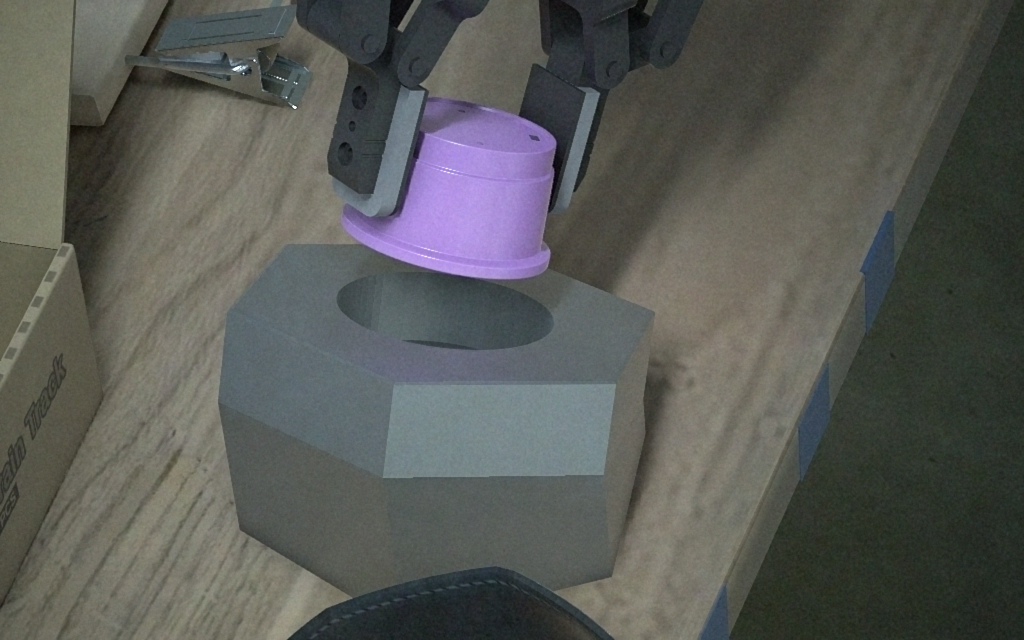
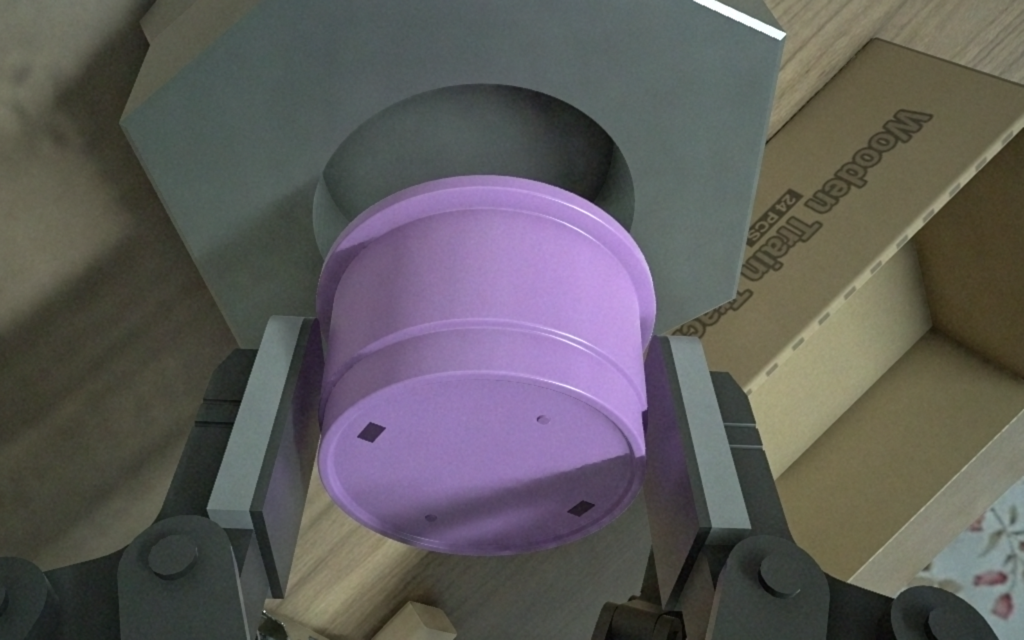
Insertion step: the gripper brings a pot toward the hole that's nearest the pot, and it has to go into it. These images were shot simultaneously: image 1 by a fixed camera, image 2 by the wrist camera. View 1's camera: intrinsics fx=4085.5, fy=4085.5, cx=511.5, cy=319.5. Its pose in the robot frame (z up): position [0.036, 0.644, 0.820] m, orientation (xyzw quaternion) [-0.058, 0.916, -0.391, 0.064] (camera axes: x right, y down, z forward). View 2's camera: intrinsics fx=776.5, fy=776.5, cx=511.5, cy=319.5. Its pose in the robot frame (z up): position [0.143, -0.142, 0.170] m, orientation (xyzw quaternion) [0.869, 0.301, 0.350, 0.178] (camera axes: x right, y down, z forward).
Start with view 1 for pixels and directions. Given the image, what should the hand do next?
Swing the pot's back end 6° left and 3° towards the camera, pivoting on its leading end. Move the pot 2.5 mm right and 2.3 mm towards the camera. Then slide it straight in.
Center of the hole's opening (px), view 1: (445, 310)
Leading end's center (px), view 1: (444, 242)
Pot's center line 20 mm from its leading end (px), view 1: (460, 172)
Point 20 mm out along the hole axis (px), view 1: (453, 241)
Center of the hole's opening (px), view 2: (477, 226)
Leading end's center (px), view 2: (487, 311)
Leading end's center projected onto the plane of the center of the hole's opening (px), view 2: (478, 240)
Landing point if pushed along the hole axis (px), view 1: (436, 306)
